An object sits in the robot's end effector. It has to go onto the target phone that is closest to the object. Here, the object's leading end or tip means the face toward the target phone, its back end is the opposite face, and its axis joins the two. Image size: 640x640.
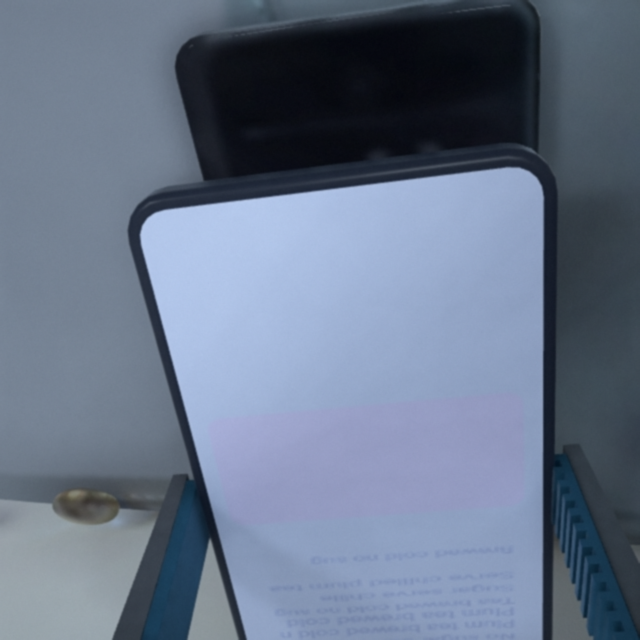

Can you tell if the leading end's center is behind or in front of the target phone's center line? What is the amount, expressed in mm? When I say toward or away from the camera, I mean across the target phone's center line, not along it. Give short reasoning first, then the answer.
Leading end at (372, 476), target phone at (390, 344)
Gap along the axis ≈ 43.4 mm
Pushed straight on, it lands at (368, 368)
Its miss has a component of 22.8 px away from the viewer
Scale that way ≈ 2.8 px/mm
Offset = 22.8 / 2.8 = 8.1 mm
Answer: 8.1 mm behind
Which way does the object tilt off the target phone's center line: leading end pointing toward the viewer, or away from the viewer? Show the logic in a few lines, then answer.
If it were straight, the object would be seen about 46° from end-on
It's seen about 39° from end-on
Its back end leans 46 - 39 = 7° toward the viewer, so its leading end points away from the viewer
Answer: Away
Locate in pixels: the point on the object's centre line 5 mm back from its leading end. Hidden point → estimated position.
(373, 490)
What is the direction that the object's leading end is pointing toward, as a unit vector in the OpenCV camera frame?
[0.05, -0.44, 0.90]
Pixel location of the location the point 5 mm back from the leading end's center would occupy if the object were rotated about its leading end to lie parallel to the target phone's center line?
(373, 492)
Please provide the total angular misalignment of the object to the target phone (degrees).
6
